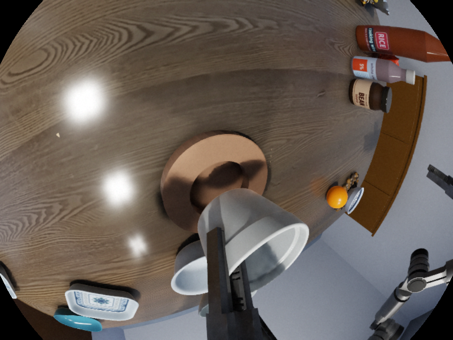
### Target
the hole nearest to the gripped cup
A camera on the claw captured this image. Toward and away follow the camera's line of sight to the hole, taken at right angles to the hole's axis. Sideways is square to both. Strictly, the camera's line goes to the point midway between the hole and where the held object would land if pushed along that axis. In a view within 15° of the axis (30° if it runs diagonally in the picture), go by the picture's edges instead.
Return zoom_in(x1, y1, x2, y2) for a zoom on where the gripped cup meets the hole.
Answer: zoom_in(100, 90, 300, 290)
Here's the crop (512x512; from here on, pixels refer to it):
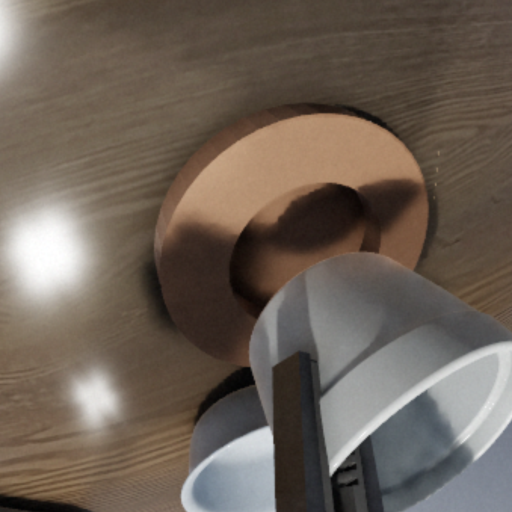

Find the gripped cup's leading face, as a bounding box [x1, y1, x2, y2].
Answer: [248, 250, 405, 390]

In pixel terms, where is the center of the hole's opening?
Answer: [310, 260]

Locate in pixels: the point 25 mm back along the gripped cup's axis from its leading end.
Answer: [365, 369]

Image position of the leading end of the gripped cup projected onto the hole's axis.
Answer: [353, 313]

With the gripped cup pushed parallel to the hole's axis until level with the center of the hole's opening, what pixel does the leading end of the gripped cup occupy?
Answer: [291, 271]

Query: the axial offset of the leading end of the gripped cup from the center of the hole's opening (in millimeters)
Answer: 41.3 mm

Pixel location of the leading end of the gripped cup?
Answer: [332, 327]

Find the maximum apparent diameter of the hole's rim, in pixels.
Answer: 166 px

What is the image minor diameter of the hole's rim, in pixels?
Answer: 125 px

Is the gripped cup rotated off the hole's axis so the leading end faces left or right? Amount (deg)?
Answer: Left, 1°

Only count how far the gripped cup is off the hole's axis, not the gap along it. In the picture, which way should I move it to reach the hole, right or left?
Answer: right
